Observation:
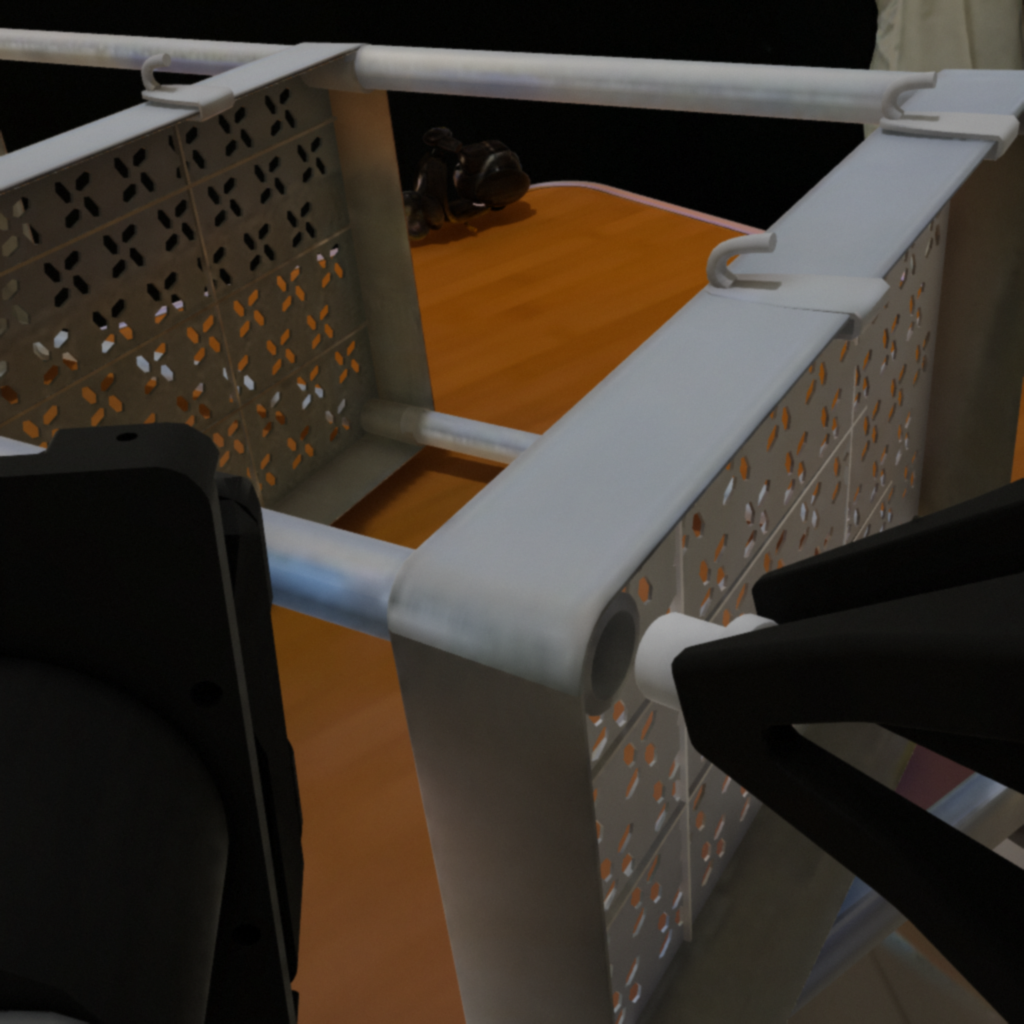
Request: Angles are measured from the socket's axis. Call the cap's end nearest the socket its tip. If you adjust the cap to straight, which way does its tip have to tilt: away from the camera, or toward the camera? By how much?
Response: Toward the camera, 11 degrees
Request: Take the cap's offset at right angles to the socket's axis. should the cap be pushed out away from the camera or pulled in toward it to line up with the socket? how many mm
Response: pushed out away from the camera, 2 mm
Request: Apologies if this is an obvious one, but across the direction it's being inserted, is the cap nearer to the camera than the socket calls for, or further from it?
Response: nearer
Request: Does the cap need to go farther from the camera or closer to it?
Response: Farther from the camera, by 2 mm.
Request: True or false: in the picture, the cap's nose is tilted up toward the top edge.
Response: True
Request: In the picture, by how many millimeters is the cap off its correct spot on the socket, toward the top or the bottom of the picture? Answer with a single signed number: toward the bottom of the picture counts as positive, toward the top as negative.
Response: -2 mm
